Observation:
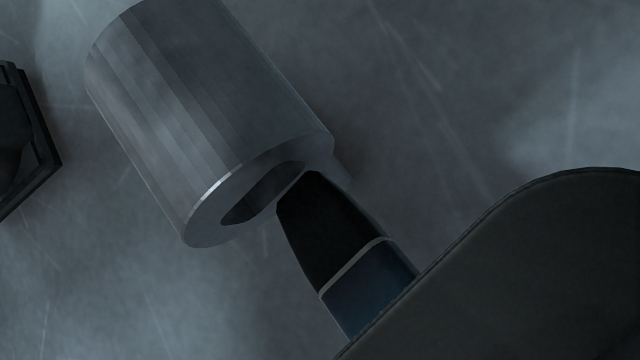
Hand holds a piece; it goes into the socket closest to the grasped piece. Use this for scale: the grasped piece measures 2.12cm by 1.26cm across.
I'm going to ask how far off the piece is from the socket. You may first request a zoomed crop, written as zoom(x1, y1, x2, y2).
zoom(160, 60, 420, 320)
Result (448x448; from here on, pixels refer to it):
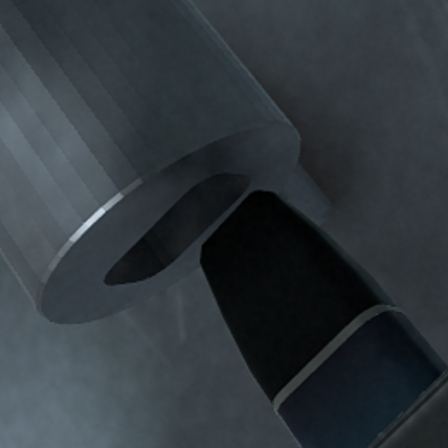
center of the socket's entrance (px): (178, 230)
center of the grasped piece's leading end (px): (233, 221)
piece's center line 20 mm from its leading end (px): (308, 320)
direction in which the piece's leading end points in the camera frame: [-0.55, -0.68, 0.49]
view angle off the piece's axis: 60 degrees
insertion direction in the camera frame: [-0.59, -0.76, 0.28]
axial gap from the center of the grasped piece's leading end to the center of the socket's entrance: 2.7 mm
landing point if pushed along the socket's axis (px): (223, 207)
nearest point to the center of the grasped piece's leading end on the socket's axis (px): (189, 245)

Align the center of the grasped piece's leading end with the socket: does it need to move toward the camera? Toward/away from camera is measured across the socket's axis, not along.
yes

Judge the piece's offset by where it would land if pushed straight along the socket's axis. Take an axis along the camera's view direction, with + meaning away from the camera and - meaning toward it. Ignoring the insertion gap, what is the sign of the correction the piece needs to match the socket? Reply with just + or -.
-

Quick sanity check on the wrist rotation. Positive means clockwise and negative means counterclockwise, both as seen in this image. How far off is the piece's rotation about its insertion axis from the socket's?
4°

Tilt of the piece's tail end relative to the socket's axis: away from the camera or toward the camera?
toward

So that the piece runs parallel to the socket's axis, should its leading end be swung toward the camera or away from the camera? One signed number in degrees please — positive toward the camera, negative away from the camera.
13

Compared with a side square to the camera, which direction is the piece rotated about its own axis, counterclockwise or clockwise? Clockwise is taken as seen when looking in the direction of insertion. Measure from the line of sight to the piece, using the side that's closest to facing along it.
counterclockwise

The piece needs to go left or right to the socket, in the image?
Left

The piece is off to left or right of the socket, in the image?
Right
